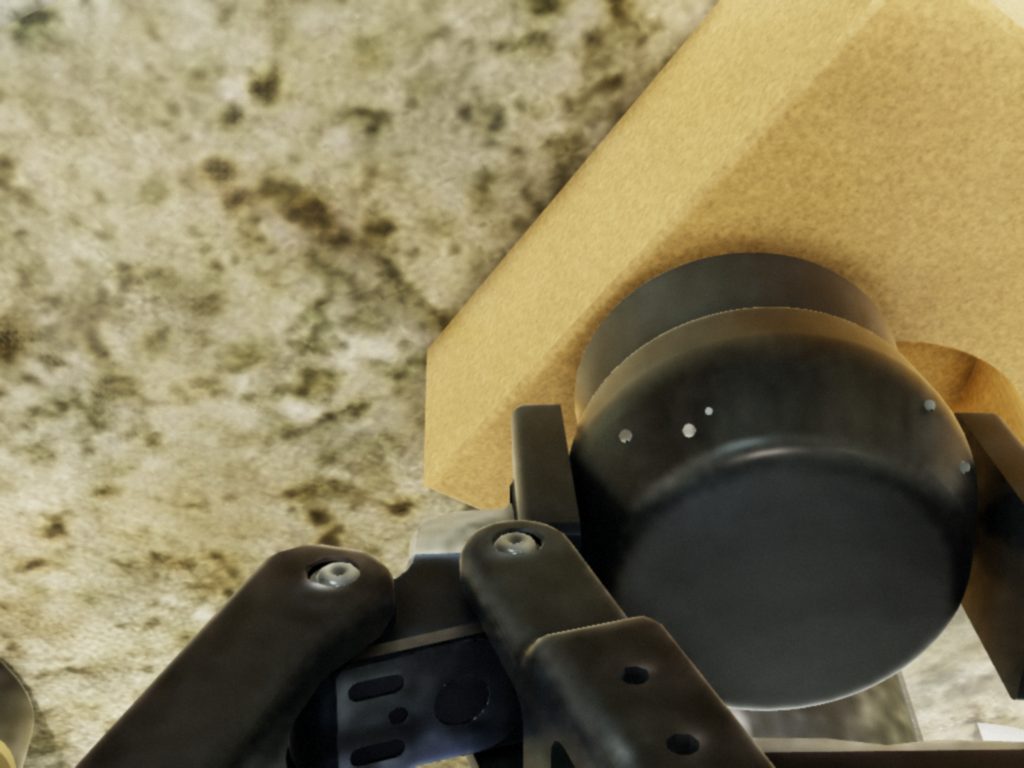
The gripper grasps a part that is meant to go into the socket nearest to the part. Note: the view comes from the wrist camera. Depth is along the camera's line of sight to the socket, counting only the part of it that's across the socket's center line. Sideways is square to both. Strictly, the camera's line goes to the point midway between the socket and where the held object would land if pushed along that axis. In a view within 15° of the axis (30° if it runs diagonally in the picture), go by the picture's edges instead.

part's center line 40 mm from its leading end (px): x=780, y=581
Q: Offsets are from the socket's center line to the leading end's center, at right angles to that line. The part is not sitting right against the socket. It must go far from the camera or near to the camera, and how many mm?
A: Far from the camera, by 34.0 mm.
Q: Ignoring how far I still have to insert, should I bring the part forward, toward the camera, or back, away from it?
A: I should bring it back.
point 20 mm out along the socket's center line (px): x=886, y=561
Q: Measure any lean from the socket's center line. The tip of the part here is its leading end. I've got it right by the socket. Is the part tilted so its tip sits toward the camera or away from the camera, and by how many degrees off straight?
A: Tip away from the camera, 9°
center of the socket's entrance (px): x=856, y=468
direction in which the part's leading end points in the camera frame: [0.02, -0.56, 0.83]
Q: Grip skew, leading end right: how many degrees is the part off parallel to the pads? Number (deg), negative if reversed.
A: 0
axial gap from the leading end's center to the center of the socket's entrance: 9.1 mm
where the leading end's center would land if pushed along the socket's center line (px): x=725, y=353
